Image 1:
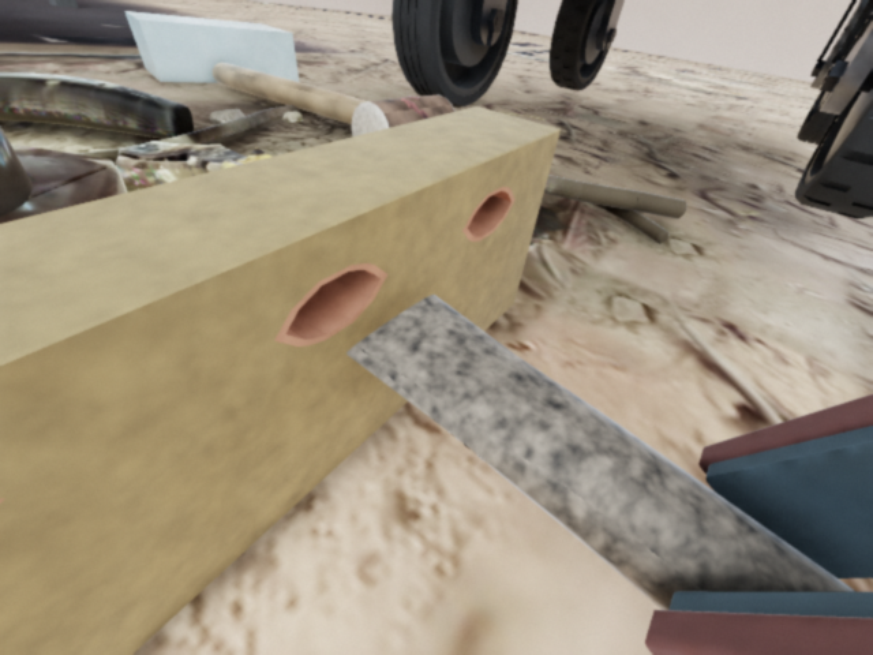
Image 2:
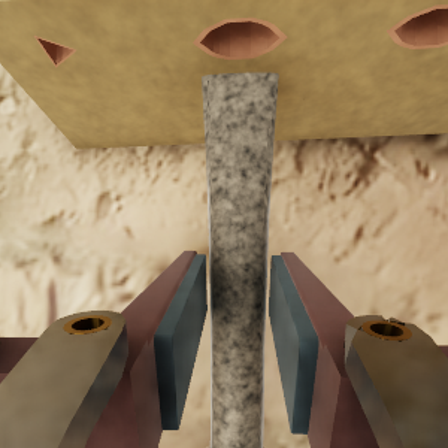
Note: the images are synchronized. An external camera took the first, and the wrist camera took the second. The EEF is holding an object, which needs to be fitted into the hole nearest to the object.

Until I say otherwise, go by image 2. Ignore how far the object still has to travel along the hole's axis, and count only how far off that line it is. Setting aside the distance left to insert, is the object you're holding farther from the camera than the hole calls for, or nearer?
Nearer
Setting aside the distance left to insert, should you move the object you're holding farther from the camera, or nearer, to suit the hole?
Farther
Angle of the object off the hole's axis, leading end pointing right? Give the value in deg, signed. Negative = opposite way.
1
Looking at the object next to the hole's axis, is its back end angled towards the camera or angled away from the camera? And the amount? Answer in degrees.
Away, 9 deg
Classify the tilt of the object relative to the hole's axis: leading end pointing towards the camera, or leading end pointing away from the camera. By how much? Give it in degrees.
Towards, 9 deg
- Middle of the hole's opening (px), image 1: [337, 303]
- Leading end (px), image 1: [393, 320]
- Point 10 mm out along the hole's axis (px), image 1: [373, 325]
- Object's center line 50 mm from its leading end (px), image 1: [639, 510]
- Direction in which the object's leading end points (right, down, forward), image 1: [-0.76, -0.57, 0.32]
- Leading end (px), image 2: [239, 74]
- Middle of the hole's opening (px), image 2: [239, 40]
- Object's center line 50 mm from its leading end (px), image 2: [238, 238]
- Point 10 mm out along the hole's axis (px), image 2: [239, 69]
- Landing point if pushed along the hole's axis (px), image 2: [239, 28]
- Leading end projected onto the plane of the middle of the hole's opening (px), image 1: [337, 287]
